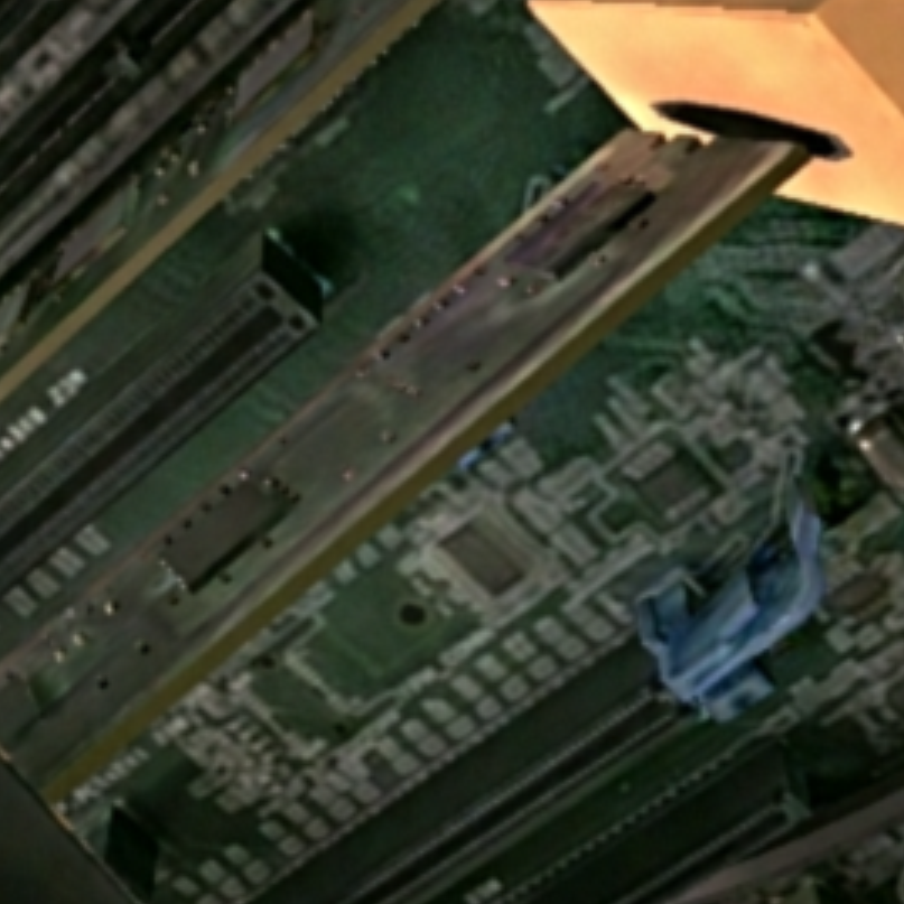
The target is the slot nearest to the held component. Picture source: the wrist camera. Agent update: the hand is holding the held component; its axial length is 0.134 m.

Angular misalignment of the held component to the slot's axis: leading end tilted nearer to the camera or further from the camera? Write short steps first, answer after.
If it were straight, the held component would be seen about 78° from end-on
It's seen about 72° from end-on
Its tail end leans 78 - 72 = 6° nearer to the camera, so its leading end points further from the camera
Final answer: Further
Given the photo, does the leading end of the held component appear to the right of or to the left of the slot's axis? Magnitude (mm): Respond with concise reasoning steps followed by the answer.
Leading end at (710, 142), slot at (740, 126)
Gap along the axis ≈ 2.1 mm
Pushed straight in, it lands at (731, 121)
Its miss has a component of 10.6 px to the left
Scale that way ≈ 13.24 px/mm
Offset = 10.6 / 13.24 = 0.8 mm
Final answer: Left, 0.8 mm
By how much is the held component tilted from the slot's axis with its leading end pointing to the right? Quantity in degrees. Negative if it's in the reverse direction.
+5
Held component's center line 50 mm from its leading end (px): (210, 570)
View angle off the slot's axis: 77°
